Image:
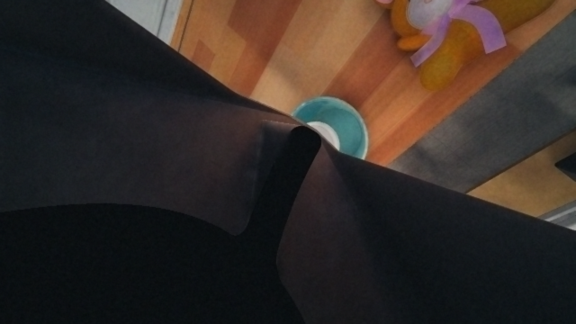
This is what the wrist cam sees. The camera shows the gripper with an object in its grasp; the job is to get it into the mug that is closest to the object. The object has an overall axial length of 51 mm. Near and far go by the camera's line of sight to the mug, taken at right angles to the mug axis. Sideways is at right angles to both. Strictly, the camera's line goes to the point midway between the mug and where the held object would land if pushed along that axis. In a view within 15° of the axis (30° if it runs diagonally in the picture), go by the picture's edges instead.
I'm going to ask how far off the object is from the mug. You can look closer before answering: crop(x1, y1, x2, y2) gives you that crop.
crop(260, 70, 410, 220)
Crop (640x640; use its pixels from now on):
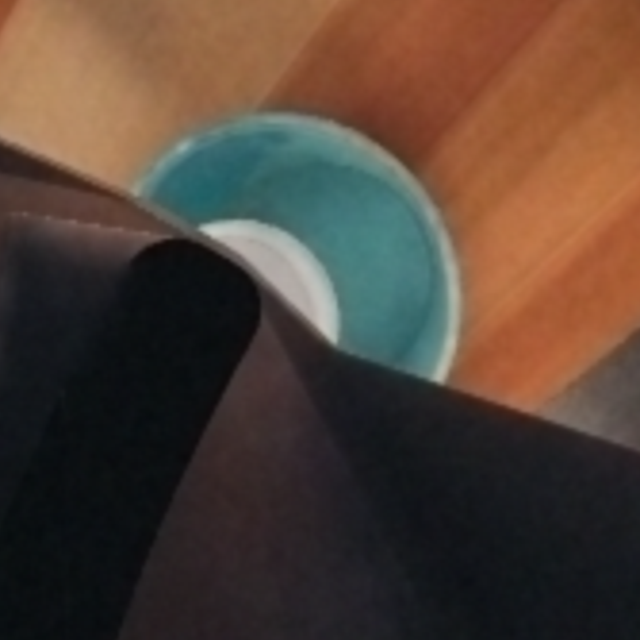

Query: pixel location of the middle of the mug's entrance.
[260, 309]

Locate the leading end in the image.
[238, 322]

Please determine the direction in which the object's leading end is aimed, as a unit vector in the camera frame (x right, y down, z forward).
[0.42, -0.23, 0.88]

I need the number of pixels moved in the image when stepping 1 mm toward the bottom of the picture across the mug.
6.3

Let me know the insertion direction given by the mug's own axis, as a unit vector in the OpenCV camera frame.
[0.46, -0.25, 0.85]

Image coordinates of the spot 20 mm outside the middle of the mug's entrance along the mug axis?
[215, 332]

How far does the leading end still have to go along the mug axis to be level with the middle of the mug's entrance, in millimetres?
10.9 mm

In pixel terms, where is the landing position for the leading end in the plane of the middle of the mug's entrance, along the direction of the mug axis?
[261, 310]

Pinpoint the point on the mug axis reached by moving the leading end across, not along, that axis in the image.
[237, 320]

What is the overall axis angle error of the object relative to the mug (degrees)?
3
